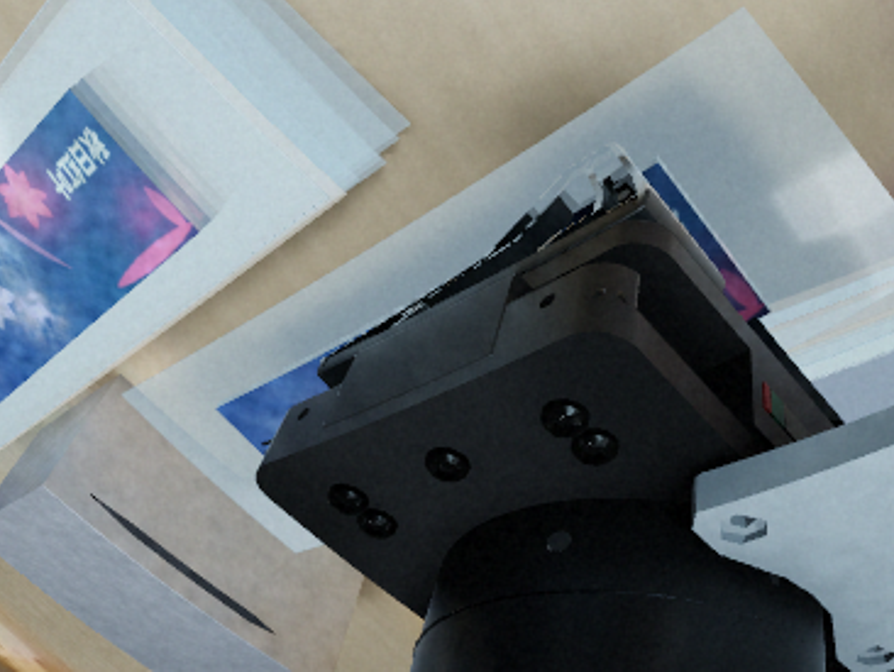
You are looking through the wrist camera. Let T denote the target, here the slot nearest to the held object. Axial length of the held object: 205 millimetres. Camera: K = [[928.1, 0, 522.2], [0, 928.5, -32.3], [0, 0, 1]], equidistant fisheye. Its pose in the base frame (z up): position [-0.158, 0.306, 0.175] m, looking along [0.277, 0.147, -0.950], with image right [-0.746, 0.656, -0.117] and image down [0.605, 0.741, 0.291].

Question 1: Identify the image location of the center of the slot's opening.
(184, 569)

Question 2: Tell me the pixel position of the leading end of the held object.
(209, 479)

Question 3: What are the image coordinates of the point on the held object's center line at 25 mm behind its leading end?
(263, 457)

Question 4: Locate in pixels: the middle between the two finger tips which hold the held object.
(659, 237)

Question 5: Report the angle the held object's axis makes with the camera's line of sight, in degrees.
42.3

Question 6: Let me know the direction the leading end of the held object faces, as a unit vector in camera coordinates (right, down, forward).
[-0.79, 0.56, 0.26]

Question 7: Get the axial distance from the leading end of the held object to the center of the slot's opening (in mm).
29

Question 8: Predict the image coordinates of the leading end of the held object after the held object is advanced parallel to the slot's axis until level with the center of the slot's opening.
(159, 504)

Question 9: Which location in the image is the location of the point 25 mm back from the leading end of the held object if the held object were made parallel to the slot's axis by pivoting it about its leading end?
(258, 454)

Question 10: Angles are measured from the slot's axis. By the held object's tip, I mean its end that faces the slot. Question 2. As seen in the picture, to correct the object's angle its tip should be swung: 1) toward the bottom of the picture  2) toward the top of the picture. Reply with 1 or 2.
1

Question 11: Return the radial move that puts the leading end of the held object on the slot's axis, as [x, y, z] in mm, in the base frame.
[0.0, 17.5, 14.0]

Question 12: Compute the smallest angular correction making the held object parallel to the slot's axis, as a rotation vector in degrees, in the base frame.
[0, 1, 4]

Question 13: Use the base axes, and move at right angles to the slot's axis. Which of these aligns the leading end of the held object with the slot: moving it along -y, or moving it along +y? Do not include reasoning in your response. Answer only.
+y

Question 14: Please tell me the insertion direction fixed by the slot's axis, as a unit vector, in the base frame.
[1.00, 0.00, 0.00]

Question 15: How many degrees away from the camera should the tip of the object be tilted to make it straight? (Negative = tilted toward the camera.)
2.4°

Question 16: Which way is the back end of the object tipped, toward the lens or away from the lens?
Away from the lens
